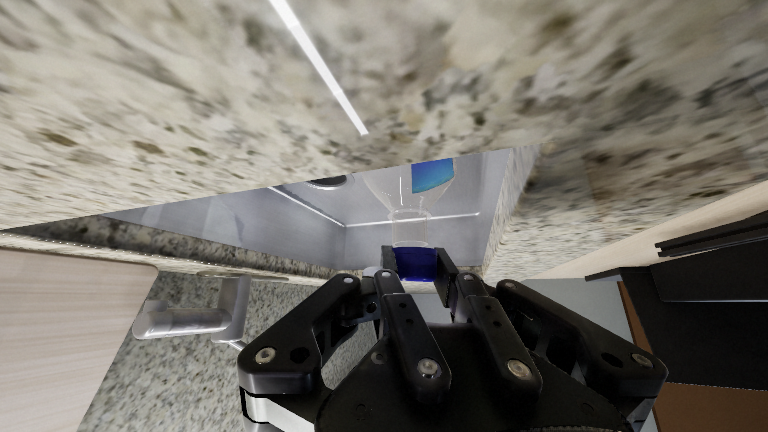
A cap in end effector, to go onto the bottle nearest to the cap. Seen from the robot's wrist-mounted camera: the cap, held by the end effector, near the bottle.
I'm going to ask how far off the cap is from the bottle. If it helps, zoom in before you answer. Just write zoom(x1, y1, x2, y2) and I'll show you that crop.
zoom(370, 190, 470, 290)
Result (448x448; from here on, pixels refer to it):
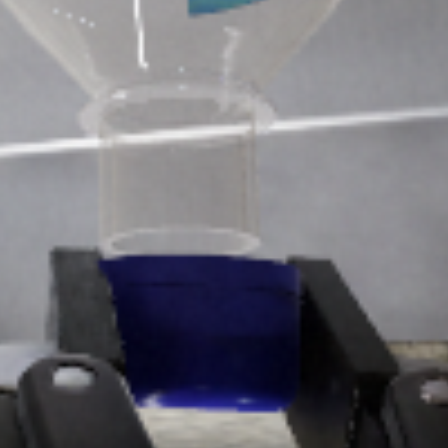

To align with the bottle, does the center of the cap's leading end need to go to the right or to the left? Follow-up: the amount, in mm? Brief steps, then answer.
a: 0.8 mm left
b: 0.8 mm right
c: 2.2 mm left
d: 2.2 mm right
Leading end at (195, 266), bottle at (179, 244)
Gap along the axis ≈ 6.2 mm
Pushed straight on, it lands at (193, 225)
Its miss has a component of 14.5 px to the right
Scale that way ≈ 6.61 px/mm
Offset = 14.5 / 6.61 = 2.2 mm
So: c

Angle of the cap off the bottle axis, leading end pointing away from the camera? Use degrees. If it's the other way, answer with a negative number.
-4

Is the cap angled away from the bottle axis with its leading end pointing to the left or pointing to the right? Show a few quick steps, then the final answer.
Leading end at (195, 266)
10 mm back along its center line: (194, 337)
If it were straight, that would be at (197, 336)
The difference has a component of 2.7 px to the left
At about 7.08 px/mm, that's 2.7 / 7.08 = 0.4 mm
Its rear end leans asin(0.4 / 10) = 2° that way, so its leading end points to the right
So: Right

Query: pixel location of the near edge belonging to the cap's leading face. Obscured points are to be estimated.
(195, 253)

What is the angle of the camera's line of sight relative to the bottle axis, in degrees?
78 degrees

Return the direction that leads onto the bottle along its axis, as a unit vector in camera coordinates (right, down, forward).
[0.01, -0.95, 0.32]

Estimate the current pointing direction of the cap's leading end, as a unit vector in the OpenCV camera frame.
[0.04, -0.97, 0.24]

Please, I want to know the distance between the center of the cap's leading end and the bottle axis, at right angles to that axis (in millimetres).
13.8 mm
